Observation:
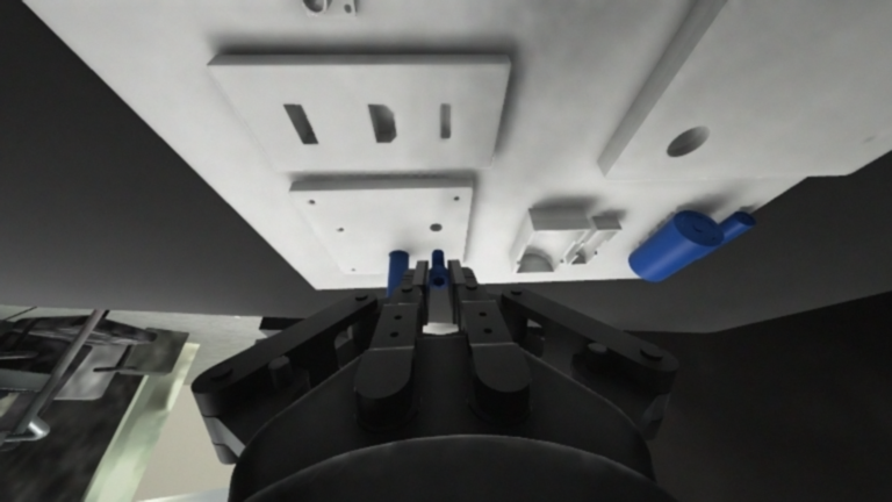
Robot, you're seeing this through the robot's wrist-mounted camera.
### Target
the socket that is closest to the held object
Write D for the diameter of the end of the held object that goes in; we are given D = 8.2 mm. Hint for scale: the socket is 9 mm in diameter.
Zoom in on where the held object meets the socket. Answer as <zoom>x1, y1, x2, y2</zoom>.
<zoom>370, 180, 490, 300</zoom>
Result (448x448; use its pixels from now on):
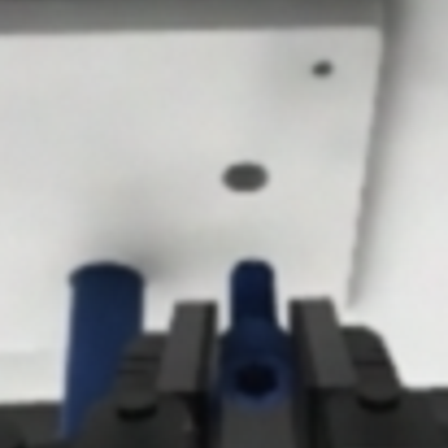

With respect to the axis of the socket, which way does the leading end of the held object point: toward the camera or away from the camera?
Away

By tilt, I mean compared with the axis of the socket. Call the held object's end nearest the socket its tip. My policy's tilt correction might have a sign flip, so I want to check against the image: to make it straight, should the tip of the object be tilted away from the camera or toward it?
The tip should be tilted toward the camera.

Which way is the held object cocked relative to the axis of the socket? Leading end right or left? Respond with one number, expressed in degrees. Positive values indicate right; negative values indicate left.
0
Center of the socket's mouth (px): (246, 178)
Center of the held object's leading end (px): (252, 275)
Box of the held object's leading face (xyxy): [229, 256, 274, 293]
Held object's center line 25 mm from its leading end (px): (255, 366)
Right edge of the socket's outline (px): (269, 177)
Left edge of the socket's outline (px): (222, 178)
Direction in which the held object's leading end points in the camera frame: [-0.05, -0.58, 0.81]
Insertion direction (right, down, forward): [-0.05, -0.85, 0.53]
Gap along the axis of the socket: 22.3 mm
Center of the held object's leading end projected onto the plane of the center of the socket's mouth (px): (248, 177)
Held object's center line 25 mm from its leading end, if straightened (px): (256, 401)
